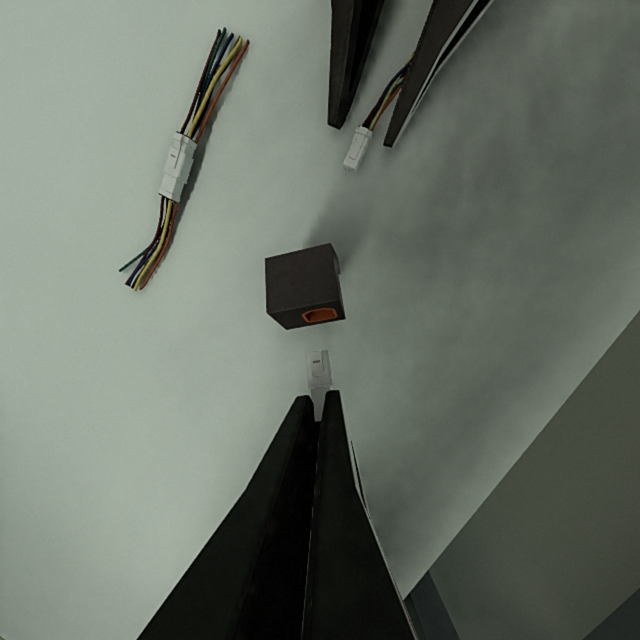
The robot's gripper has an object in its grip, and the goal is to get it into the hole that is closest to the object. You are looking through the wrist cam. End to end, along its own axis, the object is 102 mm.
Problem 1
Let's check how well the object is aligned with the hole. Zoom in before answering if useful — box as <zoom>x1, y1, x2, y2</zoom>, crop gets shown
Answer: <zoom>220, 260, 380, 420</zoom>
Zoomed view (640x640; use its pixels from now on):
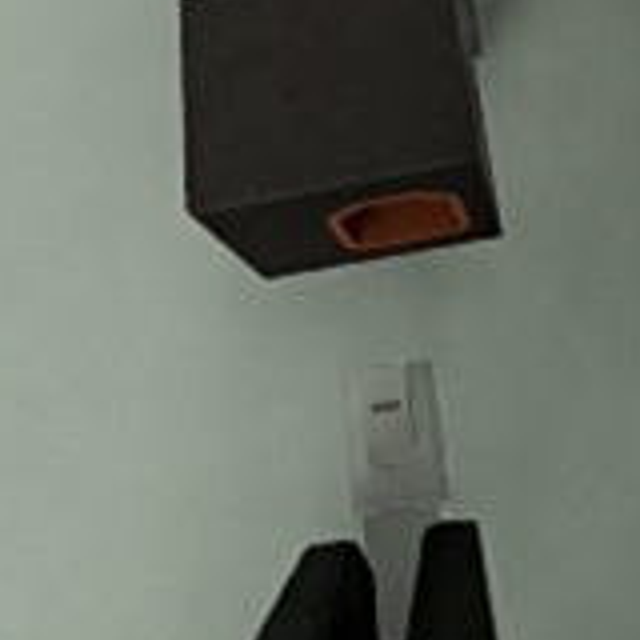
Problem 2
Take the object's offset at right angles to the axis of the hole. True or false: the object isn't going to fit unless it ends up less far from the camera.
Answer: True
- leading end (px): (391, 372)
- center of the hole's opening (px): (400, 223)
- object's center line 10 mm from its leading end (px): (401, 468)
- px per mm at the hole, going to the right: 9.5
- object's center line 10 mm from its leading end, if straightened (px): (402, 468)
